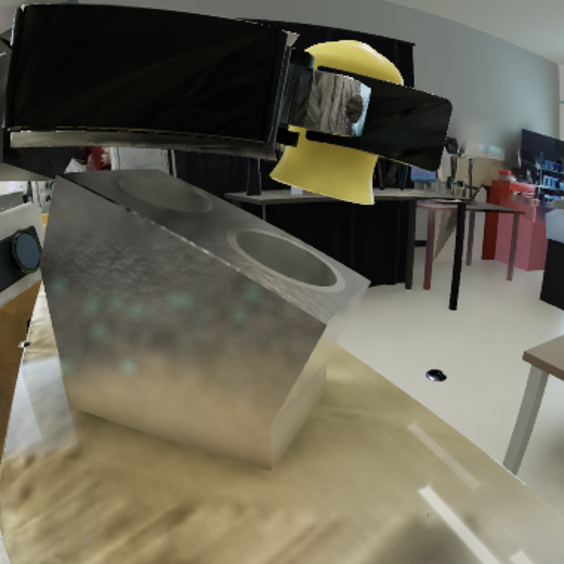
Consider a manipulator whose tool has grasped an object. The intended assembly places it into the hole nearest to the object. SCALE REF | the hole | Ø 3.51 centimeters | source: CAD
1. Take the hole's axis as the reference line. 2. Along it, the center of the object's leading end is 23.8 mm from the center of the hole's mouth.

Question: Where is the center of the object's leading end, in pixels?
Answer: (321, 189)

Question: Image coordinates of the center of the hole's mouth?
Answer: (287, 256)

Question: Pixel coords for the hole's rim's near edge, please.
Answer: (279, 273)

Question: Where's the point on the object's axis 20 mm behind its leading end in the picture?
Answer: (336, 129)

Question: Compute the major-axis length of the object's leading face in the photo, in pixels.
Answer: 109

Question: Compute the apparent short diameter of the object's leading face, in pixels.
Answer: 9

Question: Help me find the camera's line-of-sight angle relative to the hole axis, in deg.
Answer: 73

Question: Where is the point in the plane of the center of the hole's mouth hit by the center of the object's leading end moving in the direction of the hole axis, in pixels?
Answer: (292, 252)

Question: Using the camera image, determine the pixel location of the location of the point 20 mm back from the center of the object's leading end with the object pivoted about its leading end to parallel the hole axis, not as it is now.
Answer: (347, 133)

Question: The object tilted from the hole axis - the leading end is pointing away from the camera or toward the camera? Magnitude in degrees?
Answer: 2 degrees toward

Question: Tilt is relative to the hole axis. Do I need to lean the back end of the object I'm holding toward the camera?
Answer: Yes.

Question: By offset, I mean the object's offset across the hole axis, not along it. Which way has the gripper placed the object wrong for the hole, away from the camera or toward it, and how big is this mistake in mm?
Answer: Away from the camera, 6.4 mm.

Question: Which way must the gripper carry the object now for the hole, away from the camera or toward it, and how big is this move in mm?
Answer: Toward the camera, 6.4 mm.

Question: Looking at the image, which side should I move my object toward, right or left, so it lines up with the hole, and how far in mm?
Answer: Left, 0.9 mm

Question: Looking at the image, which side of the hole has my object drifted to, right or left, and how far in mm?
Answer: Right, 0.9 mm
